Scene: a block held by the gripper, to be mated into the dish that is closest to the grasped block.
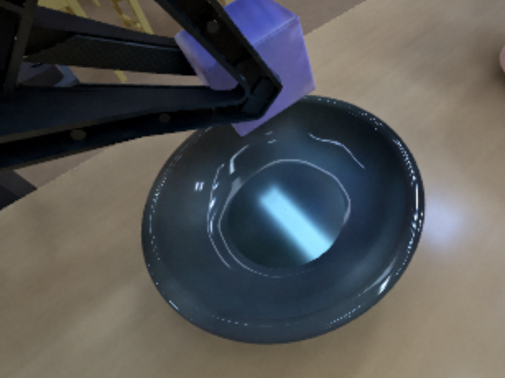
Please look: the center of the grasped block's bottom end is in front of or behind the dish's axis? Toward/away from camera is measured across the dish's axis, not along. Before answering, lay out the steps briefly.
Leading end at (262, 94), dish at (276, 182)
Gap along the axis ≈ 12.3 mm
Pushed straight in, it lands at (268, 119)
Its miss has a component of 62.2 px away from the viewer
Scale that way ≈ 1.99 px/mm
Offset = 62.2 / 1.99 = 31.3 mm
=> Behind
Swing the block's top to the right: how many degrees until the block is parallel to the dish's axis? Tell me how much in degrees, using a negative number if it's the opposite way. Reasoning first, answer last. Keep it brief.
Leading end at (262, 94)
10 mm back along its center line: (253, 73)
If it were straight, that would be at (256, 71)
The difference has a component of 3.8 px to the left
At about 2.92 px/mm, that's 3.8 / 2.92 = 1.3 mm
Its top leans asin(1.3 / 10) = 7° that way, so its leading end points to the right
=> 7
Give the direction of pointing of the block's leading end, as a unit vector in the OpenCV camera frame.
[0.24, 0.56, 0.80]
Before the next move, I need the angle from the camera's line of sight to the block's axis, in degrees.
50 degrees
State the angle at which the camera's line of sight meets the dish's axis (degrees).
37 degrees
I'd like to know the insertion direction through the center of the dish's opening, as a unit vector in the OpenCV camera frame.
[0.13, 0.64, 0.76]
